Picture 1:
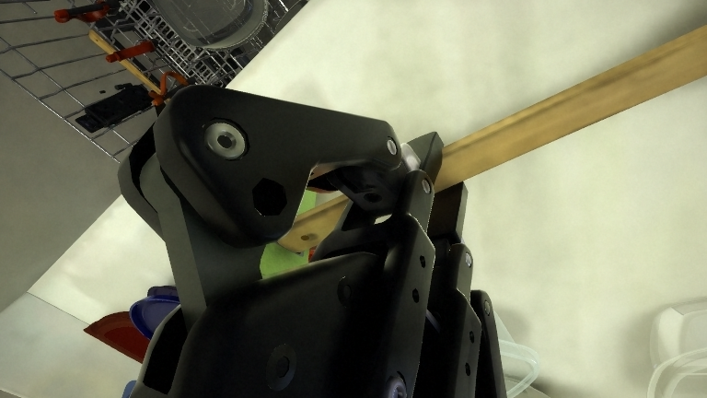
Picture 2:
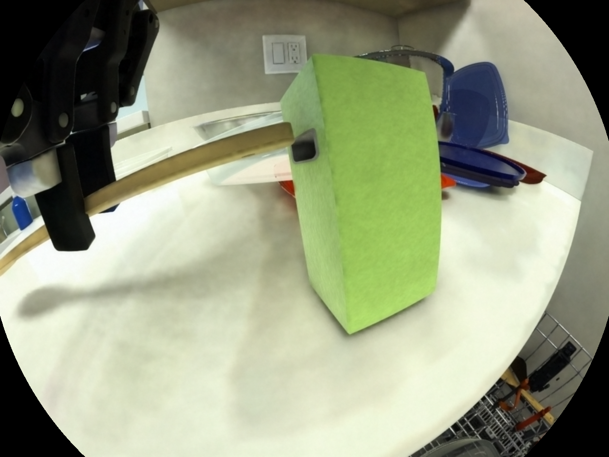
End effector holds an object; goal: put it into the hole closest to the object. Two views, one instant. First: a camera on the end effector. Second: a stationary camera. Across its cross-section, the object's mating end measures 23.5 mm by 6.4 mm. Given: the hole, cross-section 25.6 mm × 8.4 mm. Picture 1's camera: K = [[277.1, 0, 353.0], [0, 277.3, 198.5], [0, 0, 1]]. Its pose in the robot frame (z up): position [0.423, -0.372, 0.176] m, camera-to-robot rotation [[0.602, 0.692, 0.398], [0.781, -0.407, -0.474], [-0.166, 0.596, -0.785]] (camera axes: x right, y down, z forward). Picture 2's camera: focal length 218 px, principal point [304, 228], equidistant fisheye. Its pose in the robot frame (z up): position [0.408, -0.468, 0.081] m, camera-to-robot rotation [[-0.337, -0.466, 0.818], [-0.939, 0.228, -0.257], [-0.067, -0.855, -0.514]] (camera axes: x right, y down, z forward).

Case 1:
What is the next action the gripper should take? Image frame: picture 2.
Tilt the object's back end 4.5° toward the top of the picture and 5.8° nearer to the camera, pivoting on its leading end. Shift the object 5 mm toward the bottom of the picture and 4 mm further from the camera. Then push it straight in.
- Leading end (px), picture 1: [283, 241]
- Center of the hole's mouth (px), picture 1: [285, 240]
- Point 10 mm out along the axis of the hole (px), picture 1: [296, 234]
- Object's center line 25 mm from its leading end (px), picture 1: [318, 225]
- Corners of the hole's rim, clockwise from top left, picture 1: [269, 225], [302, 243], [300, 255], [266, 237]
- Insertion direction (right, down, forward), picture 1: [-0.78, 0.41, 0.47]
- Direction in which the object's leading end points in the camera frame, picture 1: [-0.84, 0.40, 0.36]
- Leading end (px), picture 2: [290, 135]
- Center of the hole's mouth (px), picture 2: [301, 148]
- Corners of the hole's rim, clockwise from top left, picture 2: [290, 142], [312, 130], [316, 157], [294, 162]
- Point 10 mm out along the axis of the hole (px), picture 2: [273, 152]
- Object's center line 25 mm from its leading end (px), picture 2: [215, 154]
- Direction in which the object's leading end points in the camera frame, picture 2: [0.95, -0.26, 0.14]
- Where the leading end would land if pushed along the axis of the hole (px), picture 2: [303, 133]
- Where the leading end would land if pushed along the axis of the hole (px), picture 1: [278, 244]
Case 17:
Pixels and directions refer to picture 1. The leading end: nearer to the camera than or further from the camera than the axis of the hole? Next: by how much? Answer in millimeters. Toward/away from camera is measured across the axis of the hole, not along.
6 mm nearer
